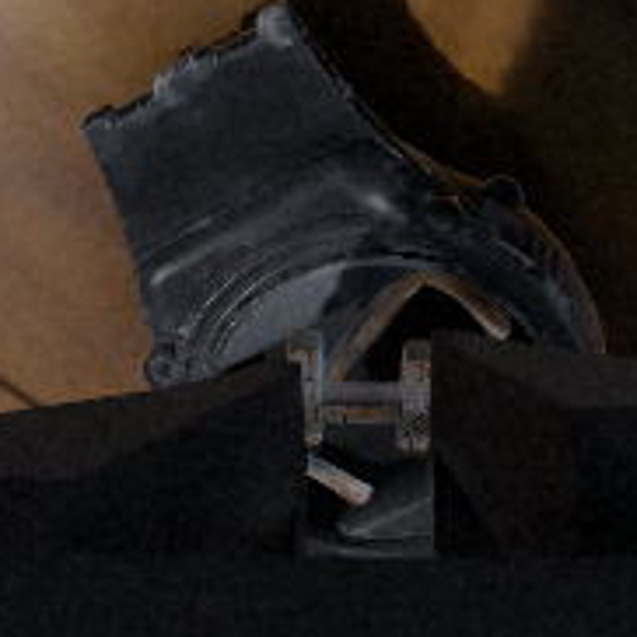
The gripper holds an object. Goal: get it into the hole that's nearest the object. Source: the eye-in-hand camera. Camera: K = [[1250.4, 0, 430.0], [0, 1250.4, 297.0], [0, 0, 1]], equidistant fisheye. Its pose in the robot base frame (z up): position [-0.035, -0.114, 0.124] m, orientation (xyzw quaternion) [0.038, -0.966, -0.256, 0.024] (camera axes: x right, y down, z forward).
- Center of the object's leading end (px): (361, 382)
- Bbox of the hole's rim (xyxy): [210, 265, 551, 546]
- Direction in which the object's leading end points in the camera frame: [-0.03, -0.60, 0.80]
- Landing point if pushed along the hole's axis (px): (362, 361)
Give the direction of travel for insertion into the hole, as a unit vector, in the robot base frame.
[0.00, 0.00, -1.00]
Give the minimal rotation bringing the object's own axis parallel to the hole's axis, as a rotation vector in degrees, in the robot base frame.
[7, 1, 0]
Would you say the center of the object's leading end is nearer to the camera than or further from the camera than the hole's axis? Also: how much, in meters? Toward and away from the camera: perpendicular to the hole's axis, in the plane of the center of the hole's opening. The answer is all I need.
Nearer, 0.0068 m
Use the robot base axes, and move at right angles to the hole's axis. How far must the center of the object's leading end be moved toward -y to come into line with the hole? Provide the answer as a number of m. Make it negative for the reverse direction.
-0.0067
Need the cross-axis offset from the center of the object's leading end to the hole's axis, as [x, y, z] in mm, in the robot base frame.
[-2.4, 6.7, 0.0]
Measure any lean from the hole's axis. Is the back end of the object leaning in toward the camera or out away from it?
away
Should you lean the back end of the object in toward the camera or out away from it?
toward
